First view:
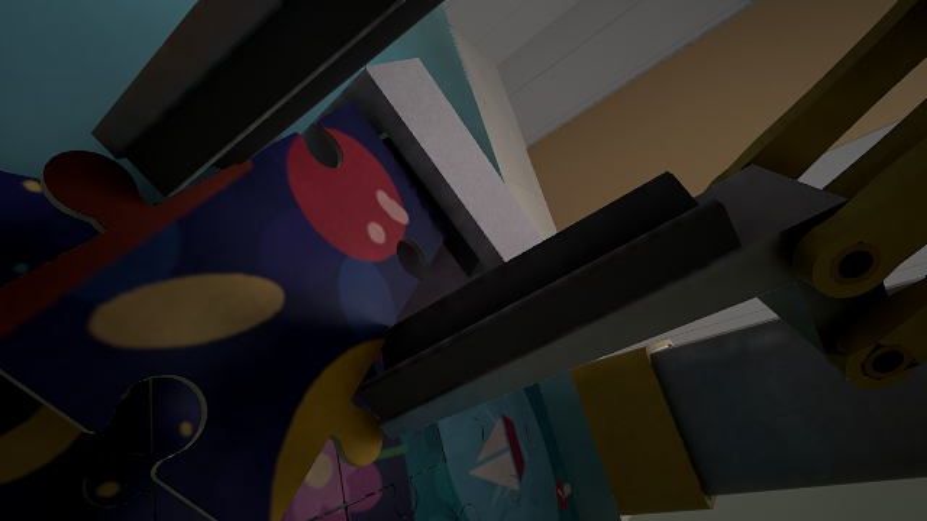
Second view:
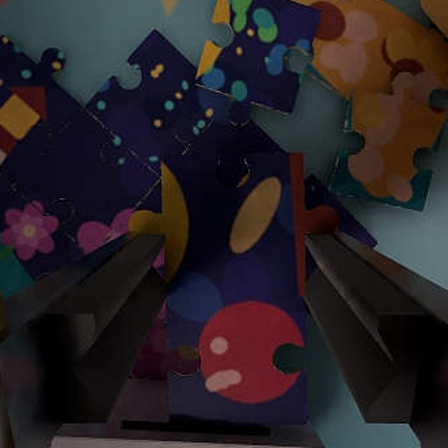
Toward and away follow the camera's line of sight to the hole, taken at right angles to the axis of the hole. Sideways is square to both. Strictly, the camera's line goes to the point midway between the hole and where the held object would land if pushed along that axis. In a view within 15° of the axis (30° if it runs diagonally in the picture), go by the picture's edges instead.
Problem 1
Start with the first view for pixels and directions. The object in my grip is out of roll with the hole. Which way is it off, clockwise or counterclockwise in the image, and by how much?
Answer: Clockwise, by 4.3°.
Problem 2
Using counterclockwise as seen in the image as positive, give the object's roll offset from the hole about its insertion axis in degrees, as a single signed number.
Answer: -4.3
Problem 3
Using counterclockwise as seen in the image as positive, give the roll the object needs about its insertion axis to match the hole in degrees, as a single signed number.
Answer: 4.3
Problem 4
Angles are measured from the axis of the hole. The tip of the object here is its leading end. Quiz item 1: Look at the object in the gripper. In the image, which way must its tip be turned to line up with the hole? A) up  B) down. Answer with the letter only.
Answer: B
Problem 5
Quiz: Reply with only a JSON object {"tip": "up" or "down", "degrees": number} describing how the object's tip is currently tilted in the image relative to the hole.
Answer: {"tip": "up", "degrees": 5.6}
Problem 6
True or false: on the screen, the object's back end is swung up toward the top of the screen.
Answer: False
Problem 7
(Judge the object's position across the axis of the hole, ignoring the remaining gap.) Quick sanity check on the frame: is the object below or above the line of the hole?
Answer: Above
